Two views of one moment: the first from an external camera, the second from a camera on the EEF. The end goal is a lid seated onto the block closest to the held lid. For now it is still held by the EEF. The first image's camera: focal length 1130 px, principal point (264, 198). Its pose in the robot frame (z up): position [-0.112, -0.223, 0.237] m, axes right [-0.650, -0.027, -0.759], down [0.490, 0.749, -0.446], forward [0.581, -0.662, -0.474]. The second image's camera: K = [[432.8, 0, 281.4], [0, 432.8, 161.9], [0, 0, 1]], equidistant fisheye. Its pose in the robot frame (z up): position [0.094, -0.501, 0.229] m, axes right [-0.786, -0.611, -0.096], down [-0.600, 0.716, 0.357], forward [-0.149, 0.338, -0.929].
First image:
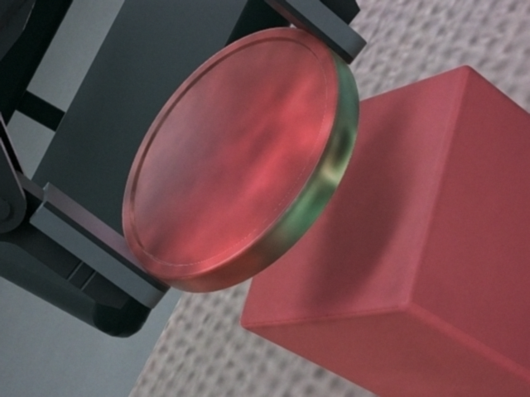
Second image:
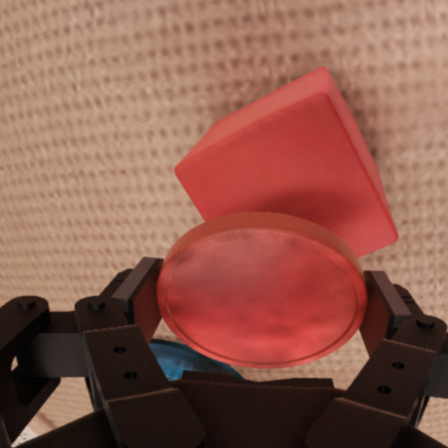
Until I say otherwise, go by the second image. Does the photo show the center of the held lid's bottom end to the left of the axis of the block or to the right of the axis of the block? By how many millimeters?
2.3 mm left
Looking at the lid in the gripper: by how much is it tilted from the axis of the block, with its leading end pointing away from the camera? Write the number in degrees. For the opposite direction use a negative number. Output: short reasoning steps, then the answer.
If it were straight, the lid would be seen about 39° from end-on
It's seen about 47° from end-on
Its rear end leans 47 - 39 = 8° further from the camera, so its leading end points nearer to the camera
Final answer: -8
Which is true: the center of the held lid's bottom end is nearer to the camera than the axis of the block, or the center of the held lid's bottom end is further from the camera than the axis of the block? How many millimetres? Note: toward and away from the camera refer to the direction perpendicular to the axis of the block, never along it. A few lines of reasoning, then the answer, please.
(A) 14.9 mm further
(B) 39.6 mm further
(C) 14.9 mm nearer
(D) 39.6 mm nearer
The second image: leading end at (262, 293), block at (286, 206)
The first image: leading end at (245, 164), block at (344, 200)
Let g be the gap along the axis, d the offset away from the second image's camera, and s the offset to the right in the second image
s ≈ -2.3 mm
In the second image it looks 31.2 mm out along the axis: 0.46 g + 0.89 d + 0.01 s = 31.2
In the first image it looks 25.7 mm out along the axis: 0.85 g - 0.52 d - 0.1 s = 25.7
Solving: g = 39.1 mm, d = 14.9 mm
Final answer: A
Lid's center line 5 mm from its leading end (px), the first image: (232, 154)
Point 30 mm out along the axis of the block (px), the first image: (262, 150)
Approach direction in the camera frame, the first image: [0.76, 0.45, 0.47]
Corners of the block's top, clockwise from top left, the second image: (168, 168), (323, 87), (400, 241), (257, 298)
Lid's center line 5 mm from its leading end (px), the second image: (261, 304)
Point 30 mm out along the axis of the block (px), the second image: (278, 245)
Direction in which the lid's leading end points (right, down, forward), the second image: [0.01, -0.49, 0.87]
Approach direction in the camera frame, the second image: [0.10, -0.36, 0.93]
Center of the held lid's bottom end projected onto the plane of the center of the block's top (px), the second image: (274, 236)
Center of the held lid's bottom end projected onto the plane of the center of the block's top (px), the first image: (358, 232)
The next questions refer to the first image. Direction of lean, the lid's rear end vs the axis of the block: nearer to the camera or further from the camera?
Nearer
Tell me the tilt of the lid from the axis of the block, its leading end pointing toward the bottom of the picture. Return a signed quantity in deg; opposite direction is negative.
+5
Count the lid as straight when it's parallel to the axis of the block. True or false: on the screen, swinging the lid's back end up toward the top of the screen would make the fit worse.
True
